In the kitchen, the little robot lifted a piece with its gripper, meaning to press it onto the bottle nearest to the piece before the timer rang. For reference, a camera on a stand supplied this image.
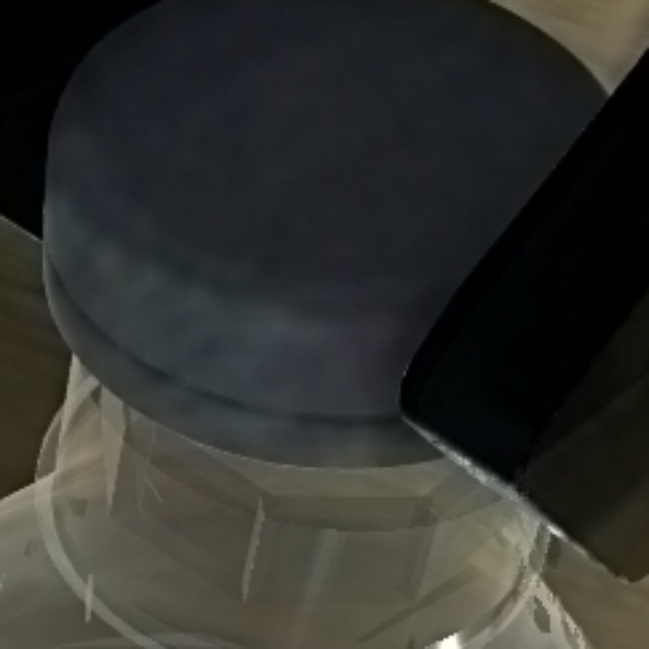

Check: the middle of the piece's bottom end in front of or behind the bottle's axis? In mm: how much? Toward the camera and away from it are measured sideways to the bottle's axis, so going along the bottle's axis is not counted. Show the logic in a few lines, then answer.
Lower end at [339, 275], bottle at [328, 374]
Gap along the axis ≈ 7.5 mm
Pushed straight on, it lands at [312, 390]
Its miss has a component of 19.5 px toward the viewer
Scale that way ≈ 13.55 px/mm
Offset = 19.5 / 13.55 = 1.4 mm
=> In front, 1.4 mm

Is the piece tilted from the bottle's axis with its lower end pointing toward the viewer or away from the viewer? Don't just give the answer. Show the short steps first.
If it were straight, the piece would be seen about 51° from end-on
It's seen about 48° from end-on
Its top leans 51 - 48 = 3° toward the viewer, so its lower end points away from the viewer
=> Away

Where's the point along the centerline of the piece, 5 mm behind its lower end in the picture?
[346, 195]

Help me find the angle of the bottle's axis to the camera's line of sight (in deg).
49°

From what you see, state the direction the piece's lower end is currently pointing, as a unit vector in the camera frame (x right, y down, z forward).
[-0.22, 0.76, 0.61]

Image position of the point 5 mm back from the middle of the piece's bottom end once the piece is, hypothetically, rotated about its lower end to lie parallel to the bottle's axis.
[357, 194]

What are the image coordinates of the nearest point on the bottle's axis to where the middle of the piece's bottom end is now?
[355, 259]
